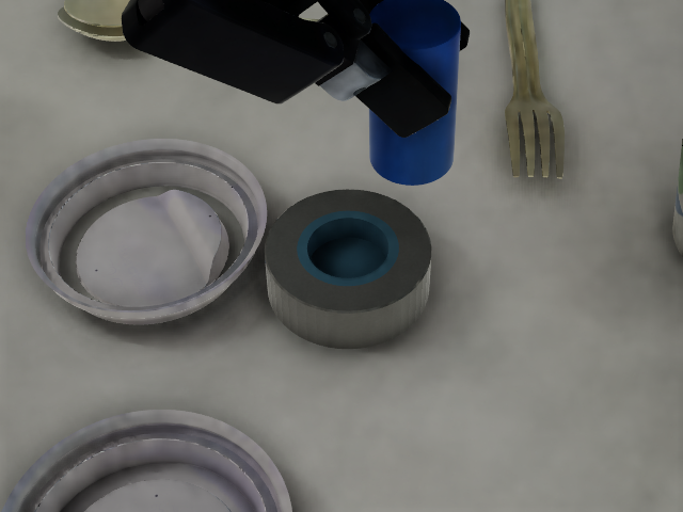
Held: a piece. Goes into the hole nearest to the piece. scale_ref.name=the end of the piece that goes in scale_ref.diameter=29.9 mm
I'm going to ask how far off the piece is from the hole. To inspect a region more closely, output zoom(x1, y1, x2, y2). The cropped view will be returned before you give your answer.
zoom(200, 0, 550, 350)
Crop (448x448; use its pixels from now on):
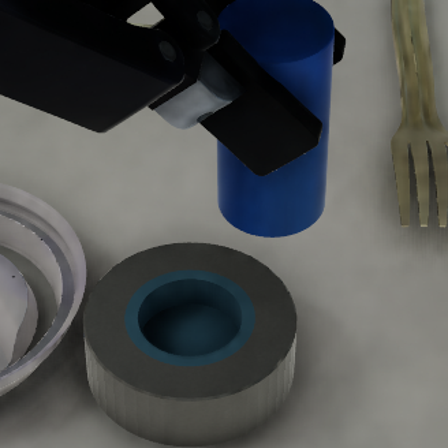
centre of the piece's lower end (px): (271, 200)
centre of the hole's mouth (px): (189, 316)
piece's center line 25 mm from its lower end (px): (273, 131)
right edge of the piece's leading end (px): (325, 201)
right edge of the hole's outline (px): (242, 317)
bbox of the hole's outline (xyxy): [137, 279, 242, 356]
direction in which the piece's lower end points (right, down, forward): [0.02, 0.67, 0.74]
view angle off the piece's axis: 47 deg
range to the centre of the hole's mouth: 45.4 cm

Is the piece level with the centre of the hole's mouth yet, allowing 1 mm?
no
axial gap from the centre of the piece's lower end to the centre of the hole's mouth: 39 mm
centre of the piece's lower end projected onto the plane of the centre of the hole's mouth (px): (267, 297)

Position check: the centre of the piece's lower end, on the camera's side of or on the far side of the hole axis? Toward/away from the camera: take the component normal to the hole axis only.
far side

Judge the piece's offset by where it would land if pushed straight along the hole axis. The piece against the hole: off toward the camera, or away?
away

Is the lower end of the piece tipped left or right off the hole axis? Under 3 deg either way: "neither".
neither
